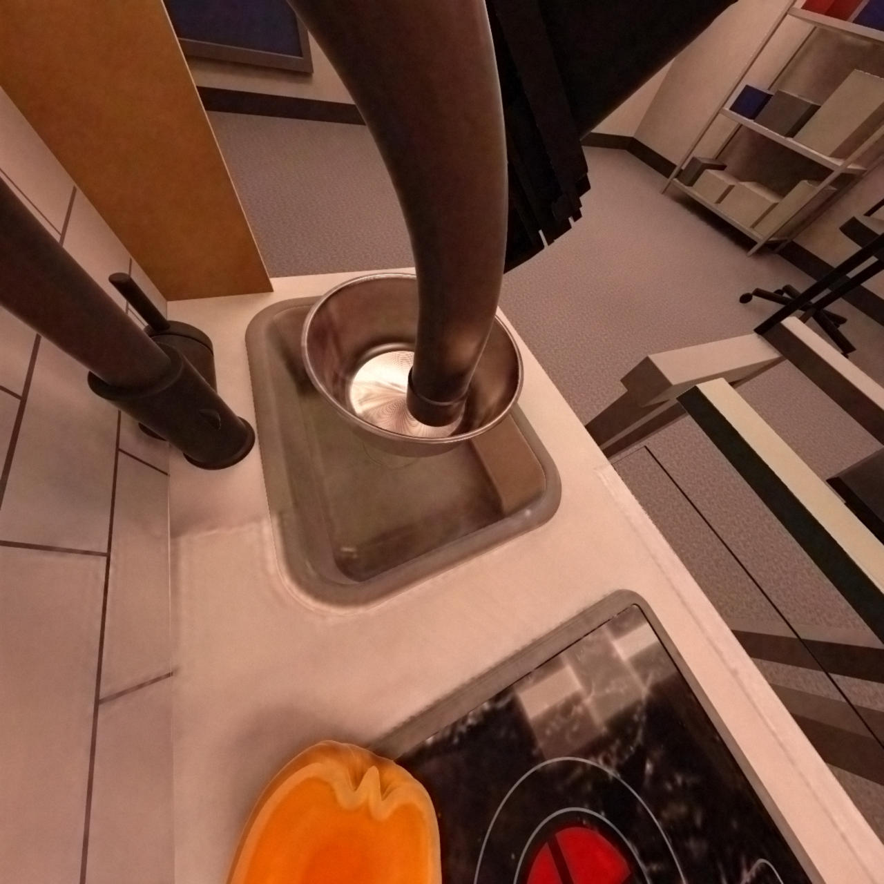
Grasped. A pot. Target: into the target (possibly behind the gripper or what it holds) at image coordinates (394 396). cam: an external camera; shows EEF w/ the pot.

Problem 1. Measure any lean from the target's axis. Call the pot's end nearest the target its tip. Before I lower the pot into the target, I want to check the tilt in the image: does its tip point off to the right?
No
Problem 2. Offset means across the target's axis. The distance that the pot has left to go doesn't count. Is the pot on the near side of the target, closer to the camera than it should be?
Yes
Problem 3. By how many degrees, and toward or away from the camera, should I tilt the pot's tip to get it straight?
1.8 degrees, toward the camera.
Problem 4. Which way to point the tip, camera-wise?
Toward the camera.
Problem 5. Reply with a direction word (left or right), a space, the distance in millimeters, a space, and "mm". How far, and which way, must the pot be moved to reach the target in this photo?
left 11 mm
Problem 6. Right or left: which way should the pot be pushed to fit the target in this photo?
It should be pushed to the left.
